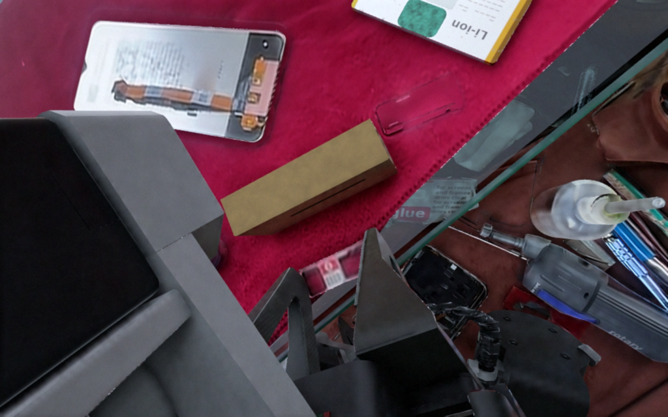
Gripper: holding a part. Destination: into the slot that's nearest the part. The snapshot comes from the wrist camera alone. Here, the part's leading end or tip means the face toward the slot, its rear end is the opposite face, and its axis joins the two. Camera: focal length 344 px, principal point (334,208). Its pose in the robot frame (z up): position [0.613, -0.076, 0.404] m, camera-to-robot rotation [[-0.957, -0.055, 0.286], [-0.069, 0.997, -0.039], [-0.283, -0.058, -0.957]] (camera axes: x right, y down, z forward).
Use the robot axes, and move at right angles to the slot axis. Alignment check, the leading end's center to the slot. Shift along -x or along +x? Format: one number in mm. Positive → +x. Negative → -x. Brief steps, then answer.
Move right ≈ 7.2 mm, along [-0.85, -0.46, -0.26]
Move to the far side ≈ 6.3 mm, along [0.23, 0.13, -0.96]
x: 7.2 × -0.85 + 6.3 × 0.23 = -4.7 mm
=> -4.7

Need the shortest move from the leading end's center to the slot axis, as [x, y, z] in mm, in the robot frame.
[-4.6, -2.5, -8.0]

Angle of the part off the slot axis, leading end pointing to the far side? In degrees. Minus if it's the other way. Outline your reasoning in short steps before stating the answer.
If it were straight, the part would be seen about 87° from end-on
It's seen about 88° from end-on
Its rear end leans 88 - 87 = 1° to the far side, so its leading end points to the near side
=> -1

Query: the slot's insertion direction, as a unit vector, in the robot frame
[0.48, -0.88, 0.00]

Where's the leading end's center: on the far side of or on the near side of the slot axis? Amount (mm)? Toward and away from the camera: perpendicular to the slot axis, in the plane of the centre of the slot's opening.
Unclear from this view: probably between 14.0 mm to the near side and 3.0 mm to the near side. I'd look again from closer, or from another side.

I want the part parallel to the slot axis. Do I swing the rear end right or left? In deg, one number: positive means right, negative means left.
-1

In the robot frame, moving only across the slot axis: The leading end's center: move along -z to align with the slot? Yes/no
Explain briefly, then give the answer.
Move right ≈ 7.2 mm, along [-0.85, -0.46, -0.26]
Move to the far side ≈ 6.3 mm, along [0.23, 0.13, -0.96]
z: 7.2 × -0.26 + 6.3 × -0.96 = -7.9 mm
=> yes

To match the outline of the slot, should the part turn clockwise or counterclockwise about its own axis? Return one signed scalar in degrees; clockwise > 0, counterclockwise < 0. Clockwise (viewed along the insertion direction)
+4
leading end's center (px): (334,252)
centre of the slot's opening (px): (326,198)
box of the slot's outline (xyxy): [289, 178, 365, 216]
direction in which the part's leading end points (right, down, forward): [-0.41, -0.90, 0.15]
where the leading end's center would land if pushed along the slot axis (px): (312,201)
